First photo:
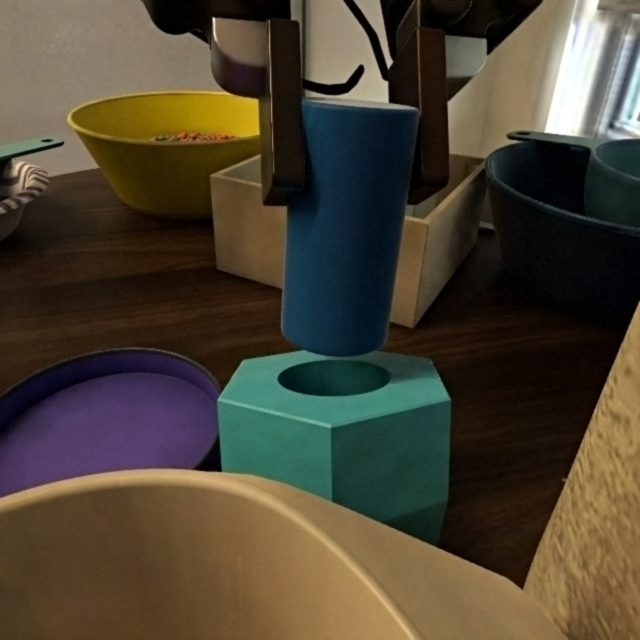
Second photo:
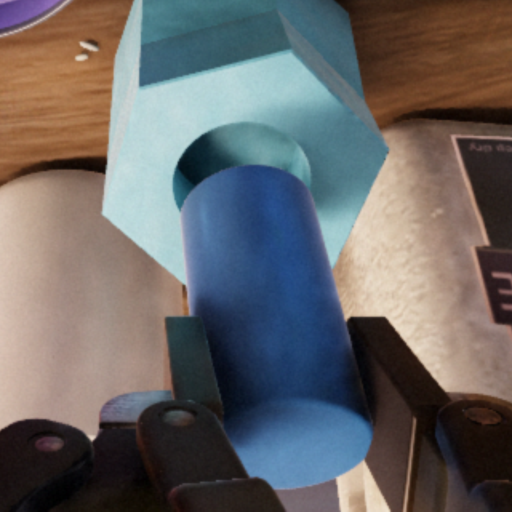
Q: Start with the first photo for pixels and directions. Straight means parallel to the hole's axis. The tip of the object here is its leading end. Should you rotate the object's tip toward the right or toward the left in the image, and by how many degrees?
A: Toward the right, 6°
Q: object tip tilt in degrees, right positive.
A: -6
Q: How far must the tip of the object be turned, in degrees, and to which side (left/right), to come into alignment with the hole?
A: 6 degrees, right
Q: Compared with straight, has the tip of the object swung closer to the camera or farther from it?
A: farther
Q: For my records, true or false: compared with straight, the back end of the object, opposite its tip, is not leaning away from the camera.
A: True
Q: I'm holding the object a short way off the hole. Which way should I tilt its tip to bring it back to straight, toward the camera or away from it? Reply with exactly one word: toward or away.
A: toward
